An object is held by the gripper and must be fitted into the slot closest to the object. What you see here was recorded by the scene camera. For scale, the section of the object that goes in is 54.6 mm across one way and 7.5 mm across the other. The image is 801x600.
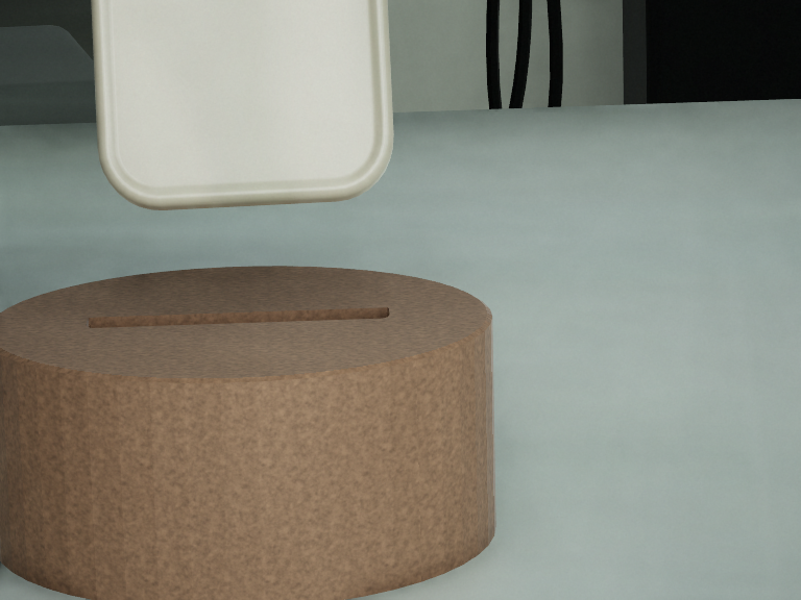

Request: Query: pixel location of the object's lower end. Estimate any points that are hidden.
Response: (248, 205)

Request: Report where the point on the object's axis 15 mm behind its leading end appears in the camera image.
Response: (244, 124)

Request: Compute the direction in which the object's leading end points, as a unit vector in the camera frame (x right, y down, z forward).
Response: [0.05, 1.00, -0.02]

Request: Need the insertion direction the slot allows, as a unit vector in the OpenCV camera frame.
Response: [0.02, 0.98, 0.22]

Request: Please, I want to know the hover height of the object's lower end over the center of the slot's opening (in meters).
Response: 0.020

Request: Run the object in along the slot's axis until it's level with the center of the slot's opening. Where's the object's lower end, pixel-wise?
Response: (251, 312)

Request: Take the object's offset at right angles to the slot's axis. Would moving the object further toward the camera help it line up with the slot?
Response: Yes

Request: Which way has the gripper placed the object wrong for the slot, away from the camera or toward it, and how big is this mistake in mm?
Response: Away from the camera, 4 mm.

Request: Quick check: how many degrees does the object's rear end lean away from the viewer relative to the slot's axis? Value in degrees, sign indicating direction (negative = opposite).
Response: 14

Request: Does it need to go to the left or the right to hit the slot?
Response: left

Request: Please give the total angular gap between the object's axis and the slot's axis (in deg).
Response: 14
